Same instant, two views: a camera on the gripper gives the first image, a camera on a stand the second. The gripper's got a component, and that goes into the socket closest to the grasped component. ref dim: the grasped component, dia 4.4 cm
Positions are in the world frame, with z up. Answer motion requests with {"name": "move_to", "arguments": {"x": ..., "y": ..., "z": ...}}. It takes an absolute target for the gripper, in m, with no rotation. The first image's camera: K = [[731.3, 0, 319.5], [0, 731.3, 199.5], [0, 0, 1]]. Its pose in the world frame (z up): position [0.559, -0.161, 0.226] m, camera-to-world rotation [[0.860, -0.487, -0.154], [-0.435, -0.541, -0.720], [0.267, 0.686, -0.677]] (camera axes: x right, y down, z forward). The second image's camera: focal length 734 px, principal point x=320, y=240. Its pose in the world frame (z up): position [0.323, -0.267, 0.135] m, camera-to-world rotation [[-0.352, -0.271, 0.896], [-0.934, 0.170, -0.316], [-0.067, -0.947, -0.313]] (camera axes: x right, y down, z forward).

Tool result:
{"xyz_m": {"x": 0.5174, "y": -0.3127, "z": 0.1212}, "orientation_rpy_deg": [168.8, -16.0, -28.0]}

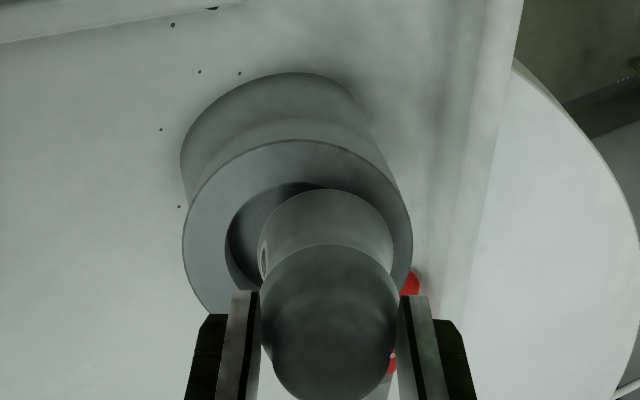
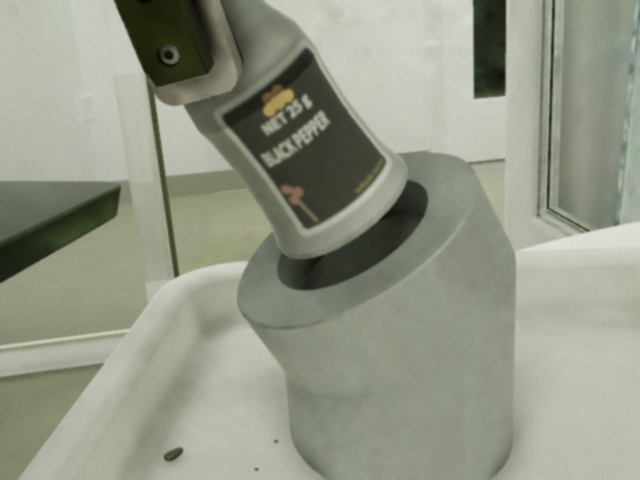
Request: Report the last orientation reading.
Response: [168.8, -16.0, -28.0]
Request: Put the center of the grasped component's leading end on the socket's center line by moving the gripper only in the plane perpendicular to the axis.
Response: {"name": "move_to", "arguments": {"x": 0.5094, "y": -0.3094, "z": 0.1195}}
